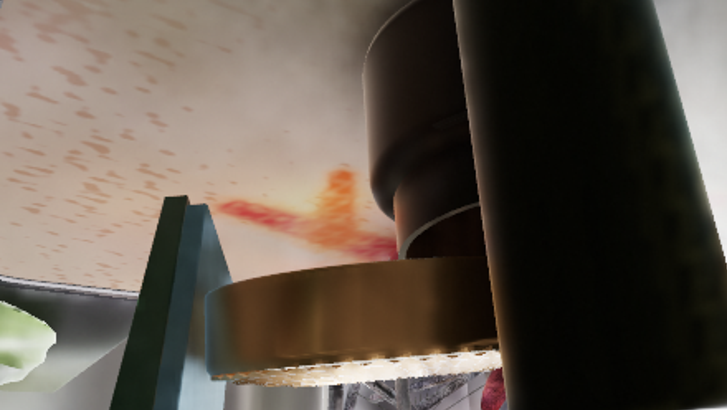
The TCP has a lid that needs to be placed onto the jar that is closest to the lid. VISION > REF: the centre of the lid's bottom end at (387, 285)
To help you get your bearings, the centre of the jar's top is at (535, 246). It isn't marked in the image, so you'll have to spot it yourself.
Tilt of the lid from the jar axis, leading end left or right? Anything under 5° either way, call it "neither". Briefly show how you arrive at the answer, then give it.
Leading end at (387, 285)
10 mm back along its center line: (392, 351)
If it were straight, that would be at (392, 349)
The difference has a component of 1.5 px left
At about 6.58 px/mm, that's 1.5 / 6.58 = 0.2 mm
Its back end leans asin(0.2 / 10) = 1° that way, so its leading end points right
Final answer: neither
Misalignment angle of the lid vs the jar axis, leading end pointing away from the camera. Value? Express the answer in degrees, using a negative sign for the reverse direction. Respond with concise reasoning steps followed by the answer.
Leading end at (387, 285)
10 mm back along its center line: (392, 351)
If it were straight, that would be at (392, 349)
The difference has a component of 3.5 px farther from the camera
At about 1.71 px/mm, that's 3.5 / 1.71 = 2.0 mm
Its back end leans asin(2.0 / 10) = 12° that way, so its leading end points closer to the camera
Final answer: -12
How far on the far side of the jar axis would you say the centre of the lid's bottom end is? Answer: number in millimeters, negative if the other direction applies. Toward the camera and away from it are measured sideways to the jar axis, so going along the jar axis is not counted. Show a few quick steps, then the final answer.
Leading end at (387, 285), jar at (535, 246)
Gap along the axis ≈ 6.8 mm
Pushed straight on, it lands at (384, 245)
Its miss has a component of 19.1 px closer to the camera
Scale that way ≈ 2.16 px/mm
Offset = 19.1 / 2.16 = 8.8 mm
Final answer: -8.8
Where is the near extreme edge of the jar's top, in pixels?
(543, 188)
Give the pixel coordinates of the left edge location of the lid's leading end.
(214, 301)
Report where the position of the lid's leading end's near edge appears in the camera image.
(360, 262)
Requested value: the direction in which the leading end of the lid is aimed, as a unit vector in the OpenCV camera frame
[-0.08, -0.97, 0.23]
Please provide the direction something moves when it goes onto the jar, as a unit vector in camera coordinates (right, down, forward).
[-0.09, -0.90, 0.43]
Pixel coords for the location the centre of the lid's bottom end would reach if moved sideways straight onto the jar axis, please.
(541, 285)
